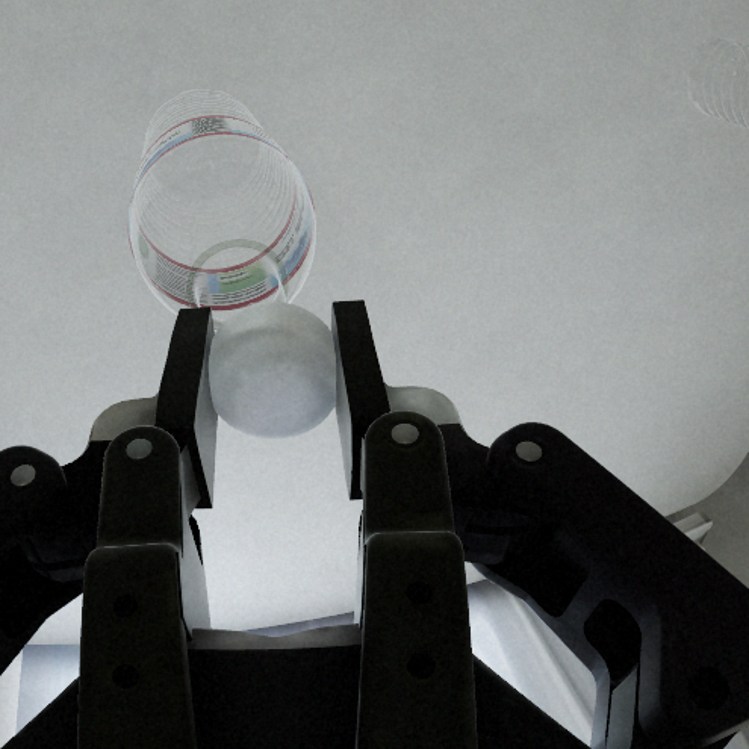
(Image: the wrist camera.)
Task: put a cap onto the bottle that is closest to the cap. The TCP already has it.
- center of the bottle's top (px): (242, 306)
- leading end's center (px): (273, 360)
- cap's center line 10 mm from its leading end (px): (273, 384)
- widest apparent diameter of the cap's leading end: 130 px
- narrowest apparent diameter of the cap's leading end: 113 px
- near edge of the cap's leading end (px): (258, 302)
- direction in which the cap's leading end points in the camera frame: [-0.01, -0.36, 0.93]
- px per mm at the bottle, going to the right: 4.0
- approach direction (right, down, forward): [-0.19, -0.43, 0.88]
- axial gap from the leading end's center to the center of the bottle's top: 25 mm
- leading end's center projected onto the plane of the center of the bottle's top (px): (256, 305)
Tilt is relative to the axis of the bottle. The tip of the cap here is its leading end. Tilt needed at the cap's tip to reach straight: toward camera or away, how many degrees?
Toward, 7°
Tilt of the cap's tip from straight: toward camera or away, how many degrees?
Away, 7°
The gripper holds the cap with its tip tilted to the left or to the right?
The tip is tilted to the right.
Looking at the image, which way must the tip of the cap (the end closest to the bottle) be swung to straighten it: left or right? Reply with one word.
left
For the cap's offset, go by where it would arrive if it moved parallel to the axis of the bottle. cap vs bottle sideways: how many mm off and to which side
3 mm, right
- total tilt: 11 deg
